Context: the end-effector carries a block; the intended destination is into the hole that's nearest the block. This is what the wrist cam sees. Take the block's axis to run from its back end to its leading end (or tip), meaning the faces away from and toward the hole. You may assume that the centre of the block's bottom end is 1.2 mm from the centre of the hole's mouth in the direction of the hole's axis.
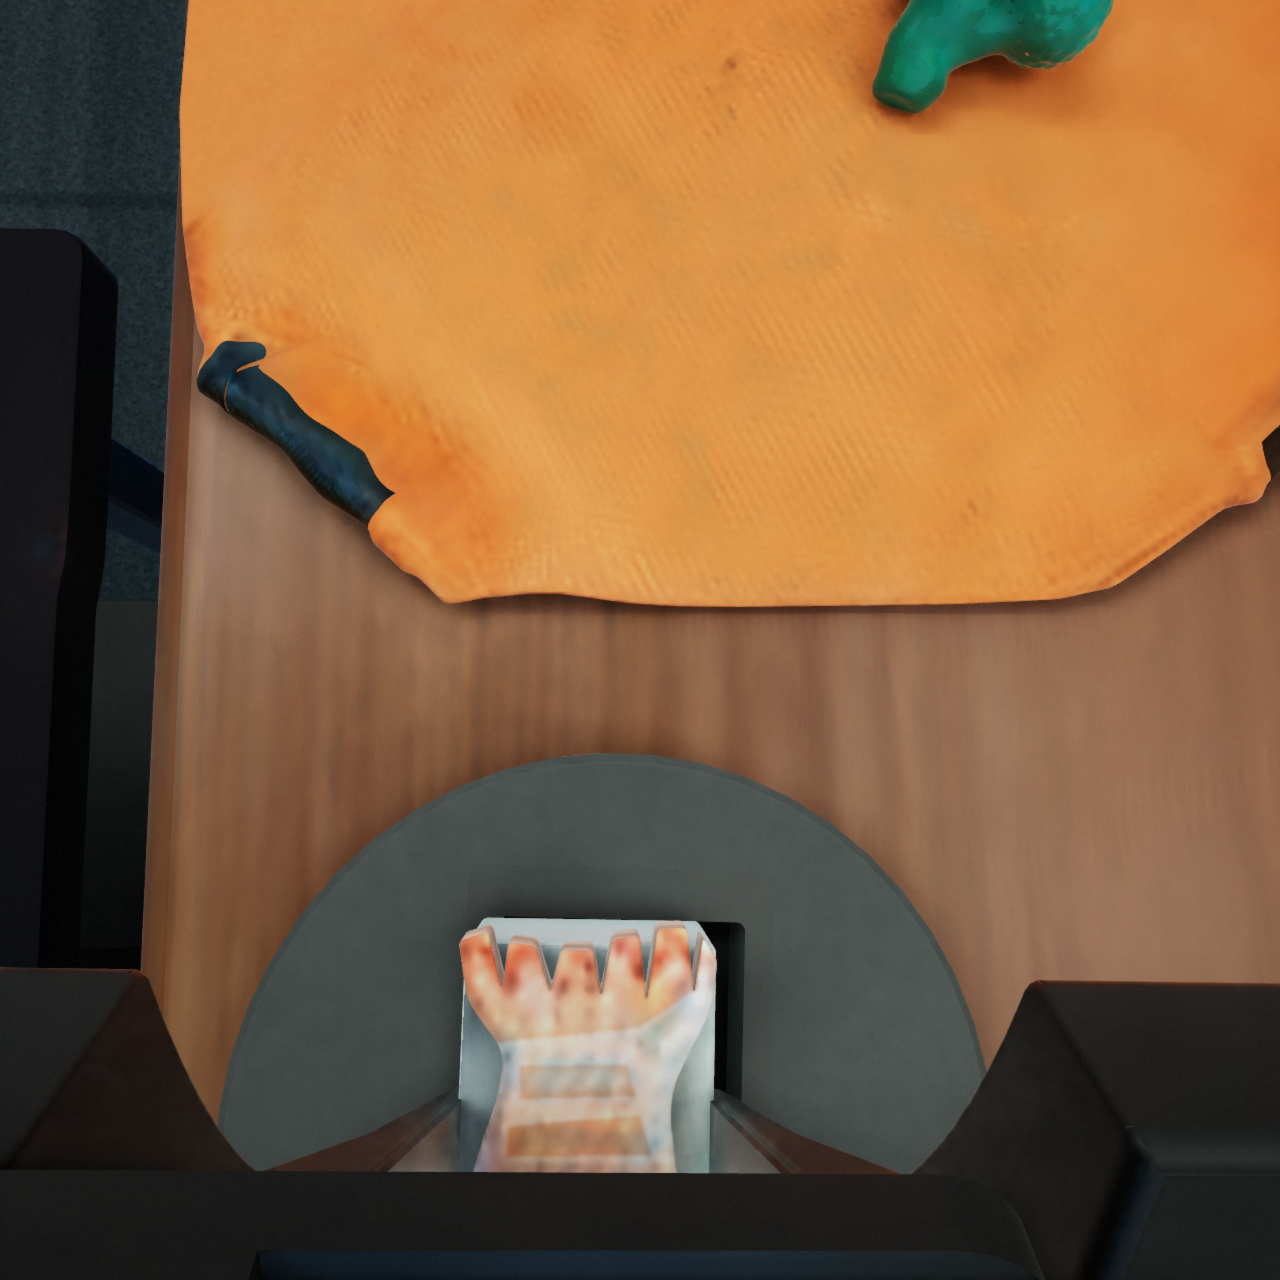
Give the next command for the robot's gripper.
Move the block 0.0045 m right and 0.0035 m away from the camera. Then push it straight in.
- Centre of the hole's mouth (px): (613, 1146)
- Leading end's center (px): (585, 1129)
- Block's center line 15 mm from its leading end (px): (584, 1168)
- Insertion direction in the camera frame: [-0.06, 0.12, 0.99]
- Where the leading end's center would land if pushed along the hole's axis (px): (585, 1126)
